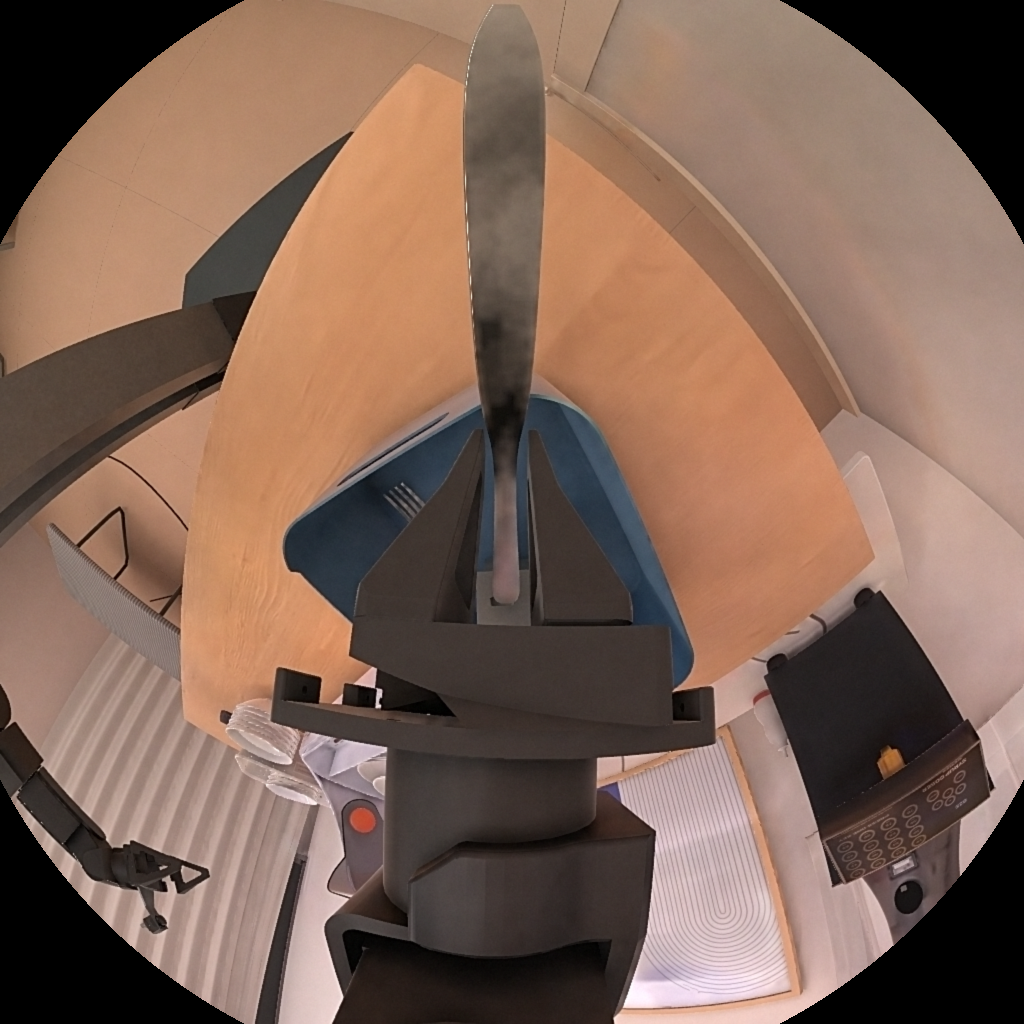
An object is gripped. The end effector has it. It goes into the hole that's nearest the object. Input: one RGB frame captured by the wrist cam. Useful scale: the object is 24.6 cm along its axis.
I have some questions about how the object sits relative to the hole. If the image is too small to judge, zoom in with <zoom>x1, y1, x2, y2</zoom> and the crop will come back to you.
<zoom>450, 530, 560, 640</zoom>
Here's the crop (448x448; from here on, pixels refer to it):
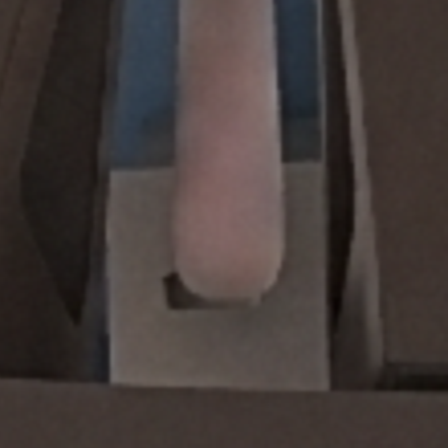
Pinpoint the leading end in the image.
(229, 290)
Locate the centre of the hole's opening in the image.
(213, 289)
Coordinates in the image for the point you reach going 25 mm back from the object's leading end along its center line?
(228, 204)
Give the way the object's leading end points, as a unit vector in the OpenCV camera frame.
[-0.01, 0.63, 0.78]
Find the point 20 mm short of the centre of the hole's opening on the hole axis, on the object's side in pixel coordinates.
(209, 248)
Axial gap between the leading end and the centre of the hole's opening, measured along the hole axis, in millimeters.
17 mm
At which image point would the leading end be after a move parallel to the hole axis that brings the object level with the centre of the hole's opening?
(230, 323)
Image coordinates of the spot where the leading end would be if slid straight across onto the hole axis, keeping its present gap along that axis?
(210, 254)
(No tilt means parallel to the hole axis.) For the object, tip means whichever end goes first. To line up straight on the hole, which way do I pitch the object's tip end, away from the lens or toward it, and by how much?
Away from the lens, 10°
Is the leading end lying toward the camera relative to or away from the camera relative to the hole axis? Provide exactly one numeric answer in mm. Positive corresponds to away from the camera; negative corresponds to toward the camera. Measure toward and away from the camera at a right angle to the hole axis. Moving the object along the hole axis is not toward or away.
-6
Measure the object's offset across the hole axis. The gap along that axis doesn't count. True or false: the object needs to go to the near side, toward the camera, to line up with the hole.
False
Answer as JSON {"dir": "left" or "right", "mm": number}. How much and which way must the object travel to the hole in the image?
{"dir": "left", "mm": 2}
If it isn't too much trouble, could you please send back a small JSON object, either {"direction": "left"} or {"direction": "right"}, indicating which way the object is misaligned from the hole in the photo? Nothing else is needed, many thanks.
{"direction": "right"}
